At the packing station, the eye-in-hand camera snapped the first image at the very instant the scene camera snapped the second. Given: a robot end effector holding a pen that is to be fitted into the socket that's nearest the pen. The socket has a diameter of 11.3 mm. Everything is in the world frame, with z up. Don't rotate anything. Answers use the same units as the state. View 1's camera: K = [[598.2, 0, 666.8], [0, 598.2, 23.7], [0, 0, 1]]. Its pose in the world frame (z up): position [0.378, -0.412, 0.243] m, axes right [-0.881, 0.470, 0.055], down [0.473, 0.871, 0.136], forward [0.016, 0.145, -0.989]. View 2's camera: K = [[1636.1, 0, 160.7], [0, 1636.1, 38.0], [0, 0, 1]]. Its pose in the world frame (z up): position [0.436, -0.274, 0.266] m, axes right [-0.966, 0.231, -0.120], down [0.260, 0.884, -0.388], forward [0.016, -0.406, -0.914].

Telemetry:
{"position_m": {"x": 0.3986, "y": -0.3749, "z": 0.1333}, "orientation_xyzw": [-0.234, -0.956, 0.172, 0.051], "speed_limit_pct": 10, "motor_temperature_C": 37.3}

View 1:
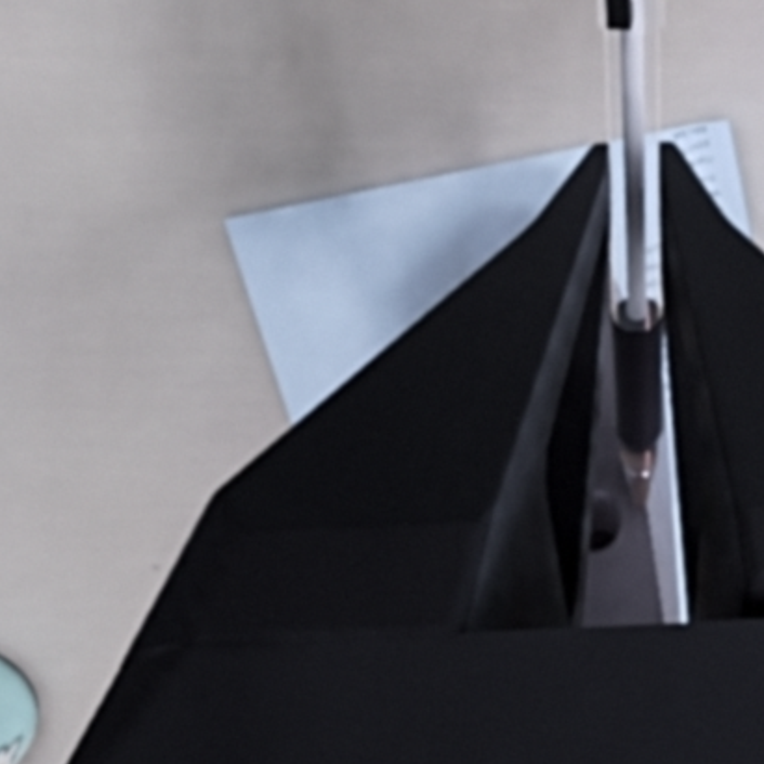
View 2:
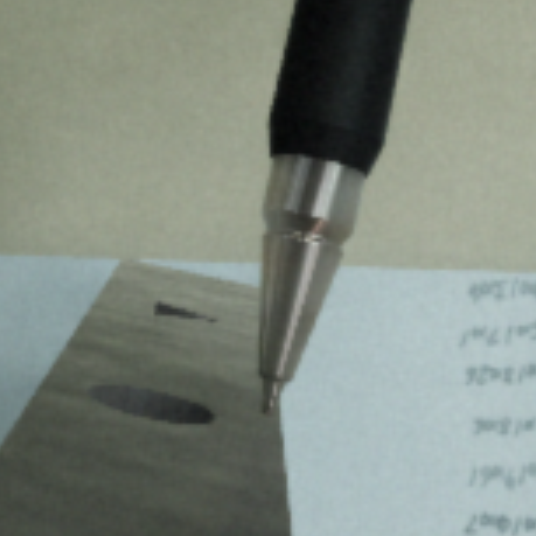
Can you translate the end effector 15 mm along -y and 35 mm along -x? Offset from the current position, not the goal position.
{"x": -0.0350, "y": -0.0150, "z": 0.0000}
